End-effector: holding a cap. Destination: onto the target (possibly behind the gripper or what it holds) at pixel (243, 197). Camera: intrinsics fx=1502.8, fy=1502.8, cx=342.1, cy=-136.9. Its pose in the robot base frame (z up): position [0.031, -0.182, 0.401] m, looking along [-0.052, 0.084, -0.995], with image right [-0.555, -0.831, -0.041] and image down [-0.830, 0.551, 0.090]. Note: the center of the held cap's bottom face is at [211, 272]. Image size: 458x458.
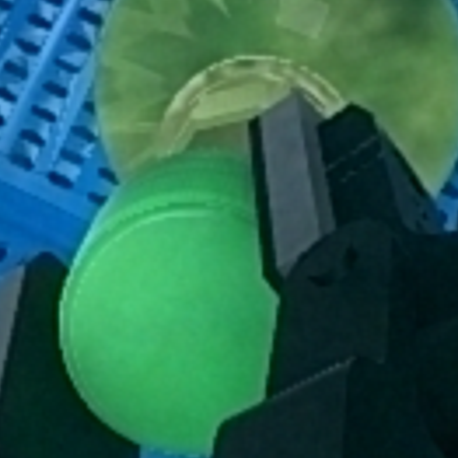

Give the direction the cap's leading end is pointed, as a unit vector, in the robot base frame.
[-0.02, 0.01, -1.00]
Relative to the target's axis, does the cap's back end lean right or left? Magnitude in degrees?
0°
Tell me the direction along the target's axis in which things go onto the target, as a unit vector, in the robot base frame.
[0.00, 0.00, -1.00]
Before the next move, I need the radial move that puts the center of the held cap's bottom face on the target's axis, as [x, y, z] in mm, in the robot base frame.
[1.1, -2.6, 0.0]
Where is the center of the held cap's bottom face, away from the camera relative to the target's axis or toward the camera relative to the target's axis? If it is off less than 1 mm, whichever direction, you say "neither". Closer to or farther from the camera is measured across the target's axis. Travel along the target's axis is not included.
Away
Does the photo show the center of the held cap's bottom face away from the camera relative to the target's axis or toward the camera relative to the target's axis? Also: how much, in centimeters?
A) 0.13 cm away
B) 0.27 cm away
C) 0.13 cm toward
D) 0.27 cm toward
B
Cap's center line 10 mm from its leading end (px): [200, 303]
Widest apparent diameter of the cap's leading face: 255 px
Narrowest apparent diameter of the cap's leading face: 246 px
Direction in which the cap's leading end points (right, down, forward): [0.04, -0.07, 1.00]
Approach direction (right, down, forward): [0.04, -0.09, 1.00]
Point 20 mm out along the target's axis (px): [226, 248]
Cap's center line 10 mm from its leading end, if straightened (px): [200, 304]
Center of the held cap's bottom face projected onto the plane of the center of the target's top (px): [232, 213]
